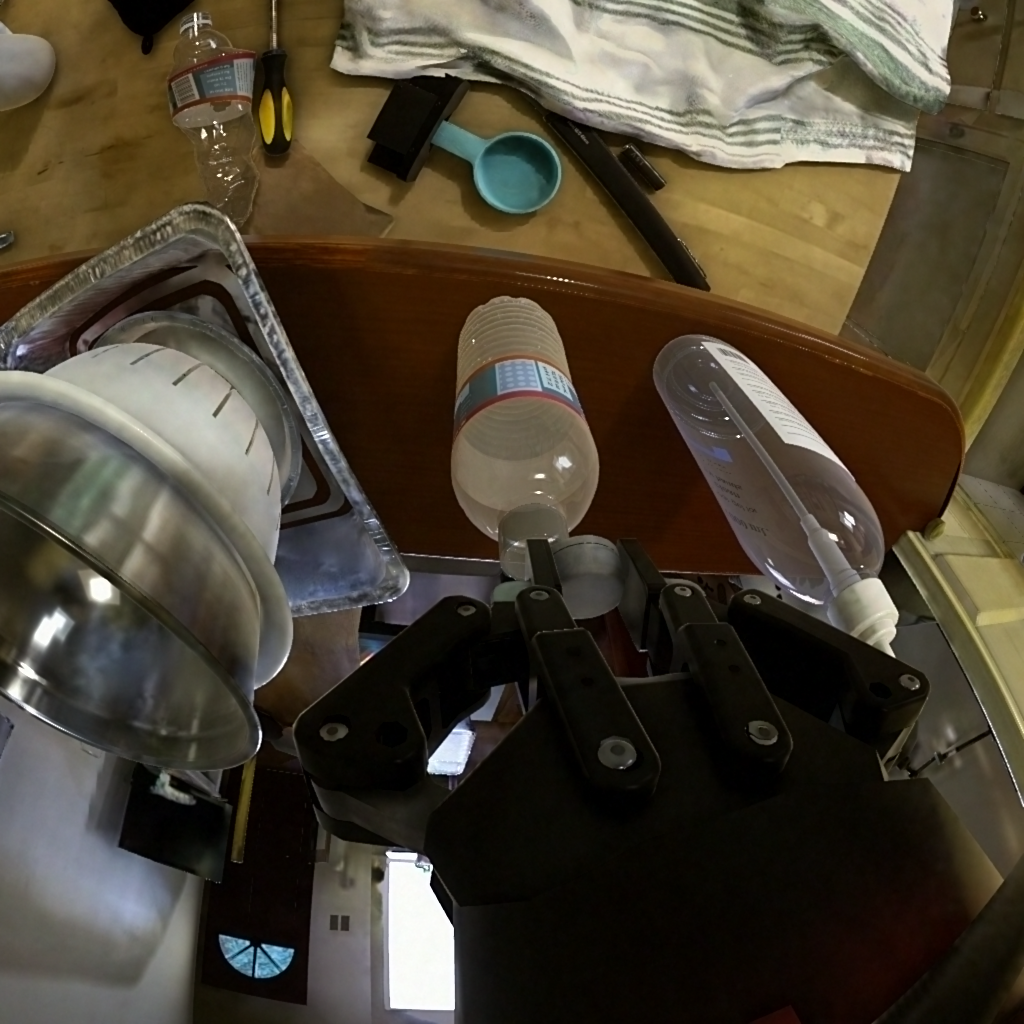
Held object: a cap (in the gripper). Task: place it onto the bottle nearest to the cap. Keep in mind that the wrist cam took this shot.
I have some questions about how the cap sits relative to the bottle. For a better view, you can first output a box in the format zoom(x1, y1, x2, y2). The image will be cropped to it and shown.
zoom(460, 450, 730, 720)
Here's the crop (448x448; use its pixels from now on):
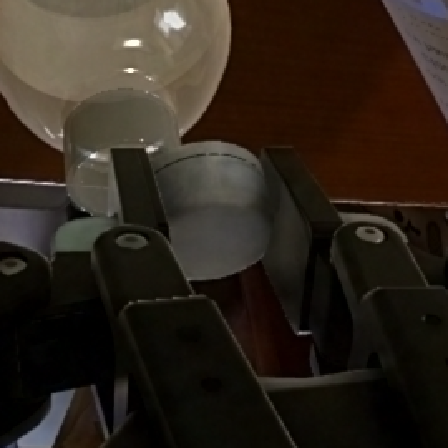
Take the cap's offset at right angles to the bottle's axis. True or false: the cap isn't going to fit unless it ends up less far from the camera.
False
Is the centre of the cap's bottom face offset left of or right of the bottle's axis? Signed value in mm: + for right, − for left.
15
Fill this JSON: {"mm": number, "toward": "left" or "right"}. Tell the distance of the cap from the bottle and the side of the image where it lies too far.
{"mm": 15, "toward": "right"}
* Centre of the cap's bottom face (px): (199, 185)
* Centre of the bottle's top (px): (126, 181)
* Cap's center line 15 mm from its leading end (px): (210, 243)
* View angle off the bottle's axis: 48 degrees
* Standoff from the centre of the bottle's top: 8 mm
